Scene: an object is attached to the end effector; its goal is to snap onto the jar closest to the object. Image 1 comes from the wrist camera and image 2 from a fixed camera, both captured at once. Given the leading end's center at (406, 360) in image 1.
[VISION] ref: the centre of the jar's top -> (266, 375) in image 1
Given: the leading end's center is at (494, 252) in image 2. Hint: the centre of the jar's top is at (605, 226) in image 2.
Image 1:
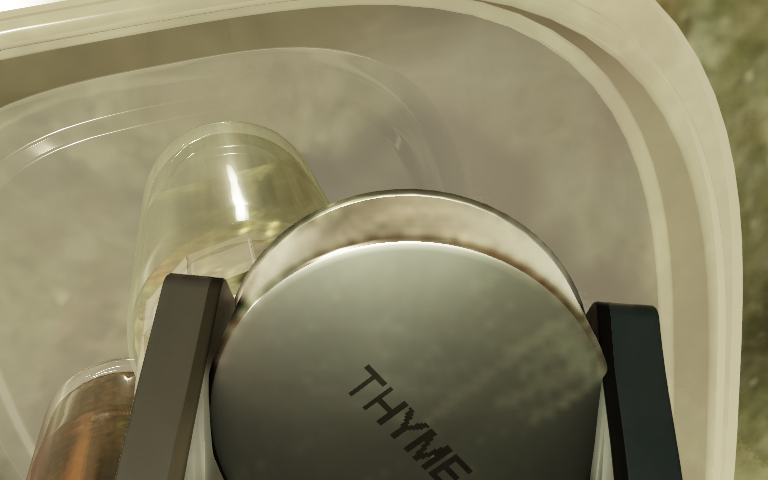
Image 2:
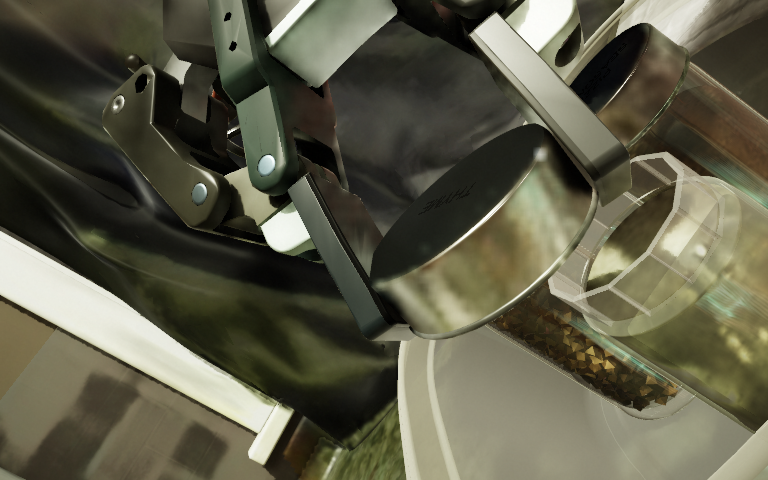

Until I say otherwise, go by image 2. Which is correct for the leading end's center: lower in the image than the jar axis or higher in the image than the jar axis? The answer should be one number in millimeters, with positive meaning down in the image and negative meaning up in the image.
+17.0
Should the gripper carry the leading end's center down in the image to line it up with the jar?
no
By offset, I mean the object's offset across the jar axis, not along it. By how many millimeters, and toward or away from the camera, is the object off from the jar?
10.5 mm toward the camera.
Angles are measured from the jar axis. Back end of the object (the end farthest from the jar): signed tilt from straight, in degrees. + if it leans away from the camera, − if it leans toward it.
-2.6°
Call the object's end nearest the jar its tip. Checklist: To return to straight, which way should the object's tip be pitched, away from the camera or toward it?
The tip should be pitched 2.6° toward the camera.
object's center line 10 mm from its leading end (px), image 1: (407, 405)
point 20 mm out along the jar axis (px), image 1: (282, 457)
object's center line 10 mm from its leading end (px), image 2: (461, 216)
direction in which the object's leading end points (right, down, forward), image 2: [0.68, 0.70, 0.22]
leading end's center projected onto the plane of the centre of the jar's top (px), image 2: (576, 305)
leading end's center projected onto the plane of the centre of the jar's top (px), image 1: (369, 290)
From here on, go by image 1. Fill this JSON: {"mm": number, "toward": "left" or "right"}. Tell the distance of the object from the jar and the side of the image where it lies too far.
{"mm": 18.4, "toward": "right"}
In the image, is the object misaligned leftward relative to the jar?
No
